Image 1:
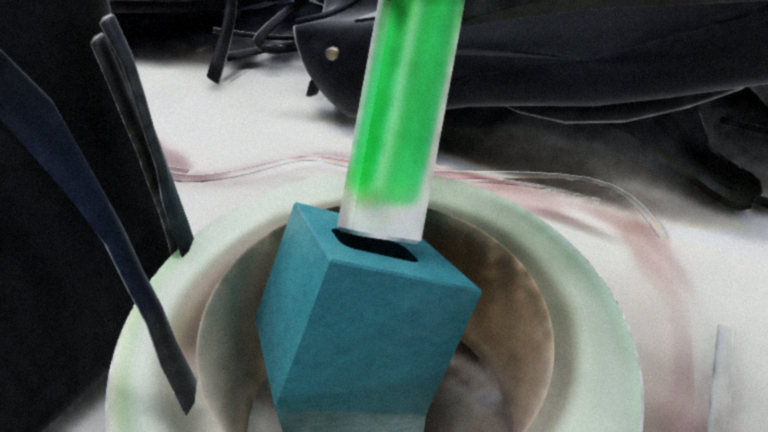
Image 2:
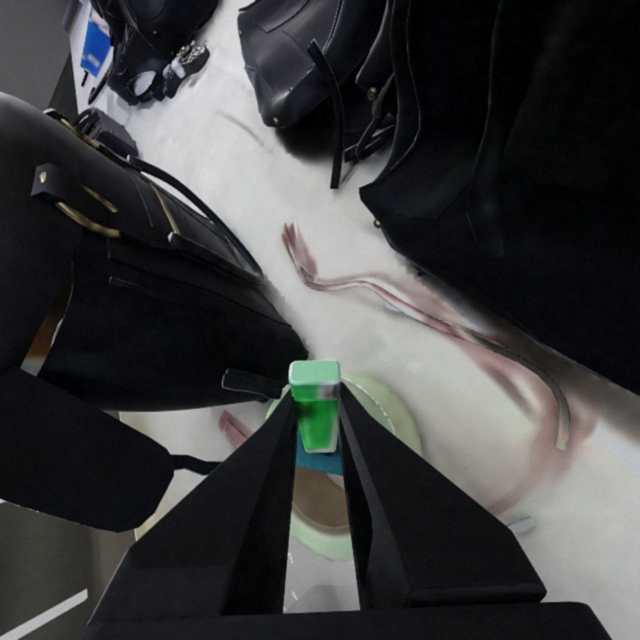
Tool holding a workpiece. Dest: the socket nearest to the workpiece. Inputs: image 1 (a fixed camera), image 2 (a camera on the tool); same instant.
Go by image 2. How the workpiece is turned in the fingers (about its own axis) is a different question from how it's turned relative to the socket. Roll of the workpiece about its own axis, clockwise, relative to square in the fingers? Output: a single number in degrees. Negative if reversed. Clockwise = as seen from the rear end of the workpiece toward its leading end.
+1
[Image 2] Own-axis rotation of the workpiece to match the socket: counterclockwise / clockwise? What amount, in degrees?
clockwise, 11 deg
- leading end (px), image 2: (320, 443)
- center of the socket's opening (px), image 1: (375, 245)
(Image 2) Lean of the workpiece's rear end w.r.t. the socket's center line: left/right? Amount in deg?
left, 1 deg
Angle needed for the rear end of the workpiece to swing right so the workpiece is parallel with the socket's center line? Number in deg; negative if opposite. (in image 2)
+1
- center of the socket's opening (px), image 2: (319, 443)
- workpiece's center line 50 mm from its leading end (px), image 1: (417, 30)
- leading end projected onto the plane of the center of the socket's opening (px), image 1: (376, 244)
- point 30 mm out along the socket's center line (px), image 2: (319, 443)
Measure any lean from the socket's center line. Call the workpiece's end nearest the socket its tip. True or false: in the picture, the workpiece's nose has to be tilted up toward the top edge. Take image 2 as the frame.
True
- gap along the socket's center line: 1.9 mm
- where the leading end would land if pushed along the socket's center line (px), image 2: (320, 443)
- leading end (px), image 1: (379, 237)
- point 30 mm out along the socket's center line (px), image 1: (422, 124)
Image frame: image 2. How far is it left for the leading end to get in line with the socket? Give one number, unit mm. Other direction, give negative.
+0.5
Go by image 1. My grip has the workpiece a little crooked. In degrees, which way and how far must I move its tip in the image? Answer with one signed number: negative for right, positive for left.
11°
